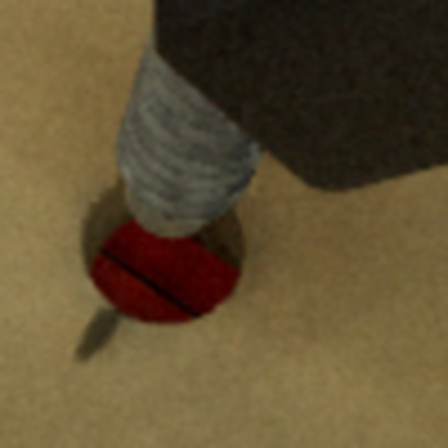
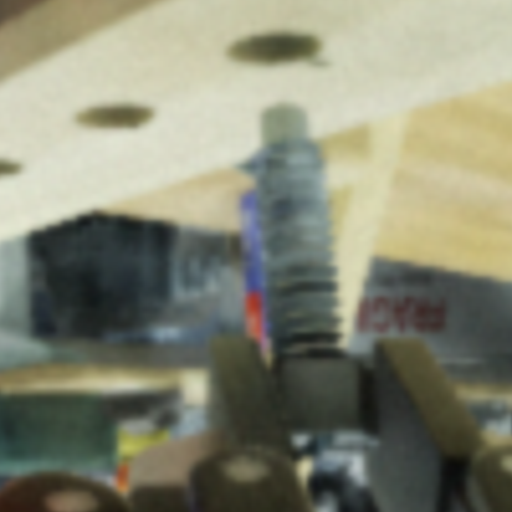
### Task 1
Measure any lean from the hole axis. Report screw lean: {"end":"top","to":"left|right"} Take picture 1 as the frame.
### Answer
{"end":"top","to":"right"}
